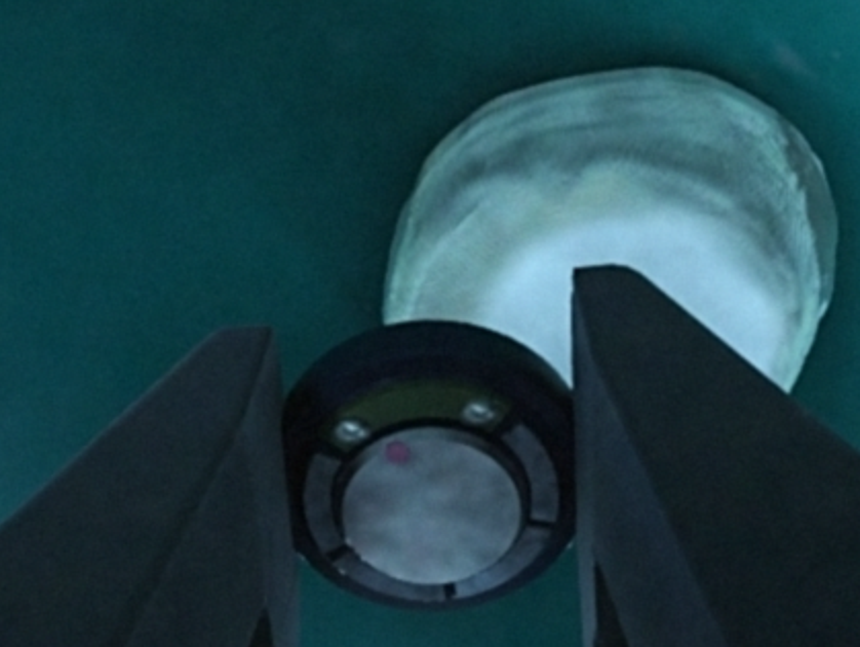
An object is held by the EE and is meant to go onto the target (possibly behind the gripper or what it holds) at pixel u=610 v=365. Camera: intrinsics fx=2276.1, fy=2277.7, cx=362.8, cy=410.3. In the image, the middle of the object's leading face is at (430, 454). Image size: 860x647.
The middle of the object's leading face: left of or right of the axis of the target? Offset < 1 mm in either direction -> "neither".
left
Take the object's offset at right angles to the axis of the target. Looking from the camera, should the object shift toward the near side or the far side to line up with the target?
Far side
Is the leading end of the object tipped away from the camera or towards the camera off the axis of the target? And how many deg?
3 deg towards
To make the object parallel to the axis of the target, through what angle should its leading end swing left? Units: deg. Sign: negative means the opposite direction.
0
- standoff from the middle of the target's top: 15 mm
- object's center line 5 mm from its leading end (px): (431, 513)
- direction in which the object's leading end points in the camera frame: [0.02, -0.55, 0.83]
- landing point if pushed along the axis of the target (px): (431, 314)
